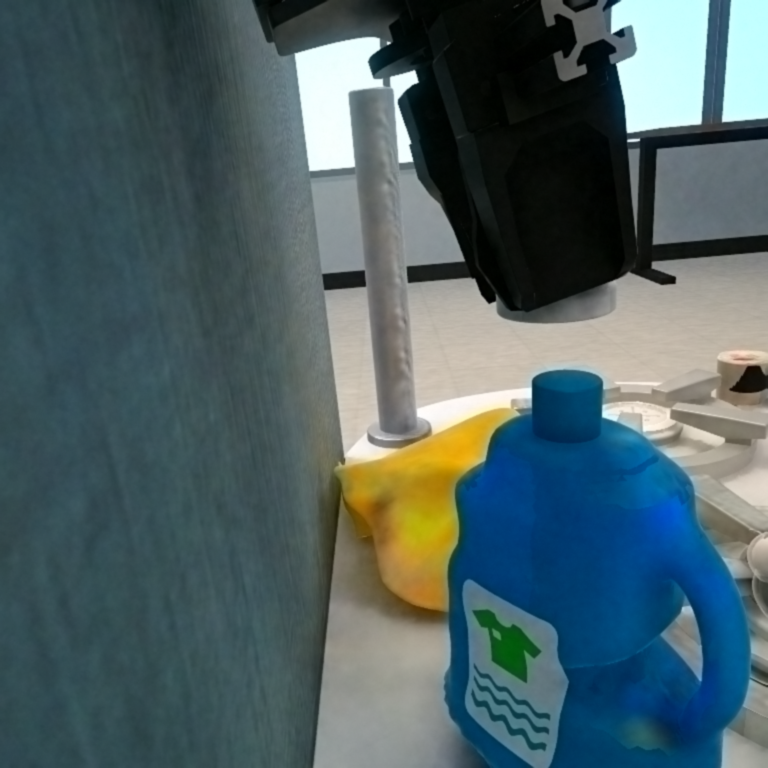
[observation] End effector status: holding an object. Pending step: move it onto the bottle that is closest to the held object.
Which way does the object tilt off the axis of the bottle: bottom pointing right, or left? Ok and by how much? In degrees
Right, 1 degree
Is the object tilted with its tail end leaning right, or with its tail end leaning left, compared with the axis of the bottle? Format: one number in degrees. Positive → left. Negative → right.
1
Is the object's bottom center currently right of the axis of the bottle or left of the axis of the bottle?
Left
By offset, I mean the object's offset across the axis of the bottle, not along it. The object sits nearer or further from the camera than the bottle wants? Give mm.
Nearer, 1.1 mm.
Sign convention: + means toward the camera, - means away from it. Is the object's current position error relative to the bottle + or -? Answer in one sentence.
The error is +.
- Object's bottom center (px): (555, 310)
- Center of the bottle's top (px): (566, 379)
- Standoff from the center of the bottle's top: 16.0 mm
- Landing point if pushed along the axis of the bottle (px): (555, 380)
